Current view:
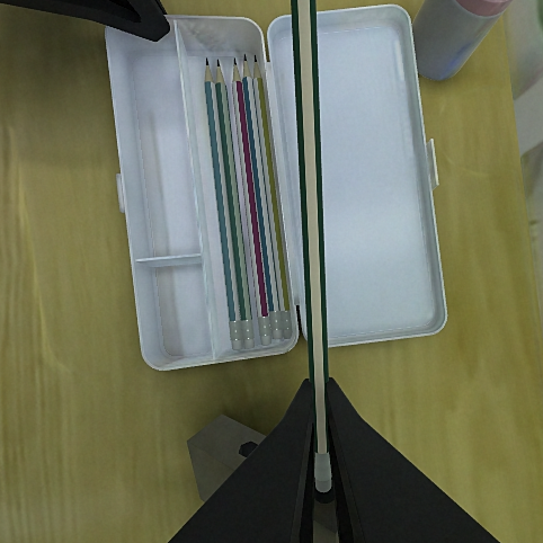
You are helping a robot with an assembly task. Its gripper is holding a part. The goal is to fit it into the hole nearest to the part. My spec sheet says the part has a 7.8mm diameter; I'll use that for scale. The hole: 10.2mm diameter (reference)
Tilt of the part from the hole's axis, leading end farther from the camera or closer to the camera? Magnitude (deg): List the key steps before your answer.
If it were straight, the part would be seen about 39° from end-on
It's seen about 45° from end-on
Its back end leans 45 - 39 = 6° farther from the camera, so its leading end points closer to the camera
Answer: 6° closer
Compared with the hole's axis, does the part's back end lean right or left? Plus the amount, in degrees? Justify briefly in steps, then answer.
Leading end at [323, 486]
50 mm back along its center line: [318, 373]
If it were straight, that would be at [318, 381]
The difference has a component of 1.2 px right
At about 2.73 px/mm, that's 1.2 / 2.73 = 0.4 mm
Its back end leans asin(0.4 / 50) = 0° that way
Answer: 0°
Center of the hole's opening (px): [324, 491]
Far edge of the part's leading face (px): [323, 480]
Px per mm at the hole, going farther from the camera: 2.3
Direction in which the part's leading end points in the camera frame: [0.04, 0.98, 0.19]
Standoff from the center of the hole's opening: 2.4 mm
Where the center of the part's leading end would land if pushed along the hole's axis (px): [323, 491]
